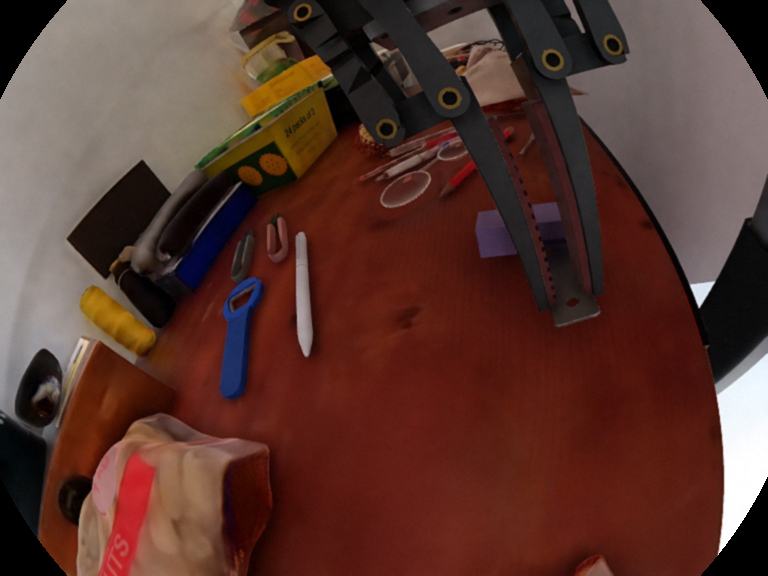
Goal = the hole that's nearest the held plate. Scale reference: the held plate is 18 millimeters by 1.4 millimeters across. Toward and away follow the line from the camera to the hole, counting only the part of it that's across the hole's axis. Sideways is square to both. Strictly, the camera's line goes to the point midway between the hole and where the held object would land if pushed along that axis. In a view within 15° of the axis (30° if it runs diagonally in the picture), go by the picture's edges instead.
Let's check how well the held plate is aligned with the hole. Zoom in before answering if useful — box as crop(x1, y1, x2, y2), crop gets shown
crop(500, 220, 630, 350)
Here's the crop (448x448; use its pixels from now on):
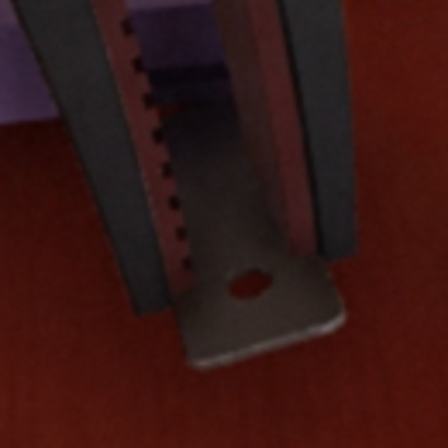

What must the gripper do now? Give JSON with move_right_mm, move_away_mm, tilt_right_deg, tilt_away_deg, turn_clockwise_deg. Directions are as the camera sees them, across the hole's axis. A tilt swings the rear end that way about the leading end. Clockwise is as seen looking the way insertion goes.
{"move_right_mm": -0.1, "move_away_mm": -5.1, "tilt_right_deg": -3, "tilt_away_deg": -4, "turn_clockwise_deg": 12}
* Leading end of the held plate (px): (179, 114)
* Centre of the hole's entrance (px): (166, 77)
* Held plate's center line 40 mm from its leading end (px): (253, 297)
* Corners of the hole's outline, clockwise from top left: (98, 75), (231, 61), (232, 79), (100, 92)
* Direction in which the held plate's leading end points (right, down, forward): [0.26, -0.58, 0.77]
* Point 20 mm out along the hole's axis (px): (189, 145)
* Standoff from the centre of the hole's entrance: 2 mm
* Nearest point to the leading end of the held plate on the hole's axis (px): (168, 82)
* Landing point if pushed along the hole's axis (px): (177, 108)
